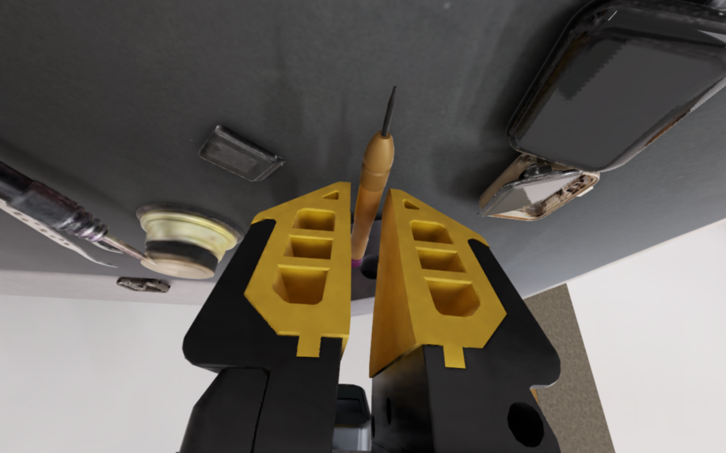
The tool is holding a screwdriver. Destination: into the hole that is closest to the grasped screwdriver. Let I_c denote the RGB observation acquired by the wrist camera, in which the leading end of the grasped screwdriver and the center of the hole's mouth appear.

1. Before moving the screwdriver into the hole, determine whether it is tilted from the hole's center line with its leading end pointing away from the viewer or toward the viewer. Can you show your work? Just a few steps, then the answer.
If it were straight, the screwdriver would be seen about 20° from end-on
It's seen about 25° from end-on
Its back end leans 25 - 20 = 5° away from the viewer, so its leading end points toward the viewer
Answer: Toward
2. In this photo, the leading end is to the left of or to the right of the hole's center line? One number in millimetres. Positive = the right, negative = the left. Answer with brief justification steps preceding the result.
Leading end at (354, 260), hole at (372, 266)
Gap along the axis ≈ 1.6 mm
Pushed straight in, it lands at (353, 261)
Its miss has a component of 19.3 px to the left
Scale that way ≈ 1.93 px/mm
Offset = 19.3 / 1.93 = 10.0 mm
Answer: -10.0
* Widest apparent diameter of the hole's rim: 26 px
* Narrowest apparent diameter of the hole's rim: 25 px
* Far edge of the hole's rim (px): (375, 254)
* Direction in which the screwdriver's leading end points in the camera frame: [-0.12, 0.51, 0.85]
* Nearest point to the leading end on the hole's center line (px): (373, 265)
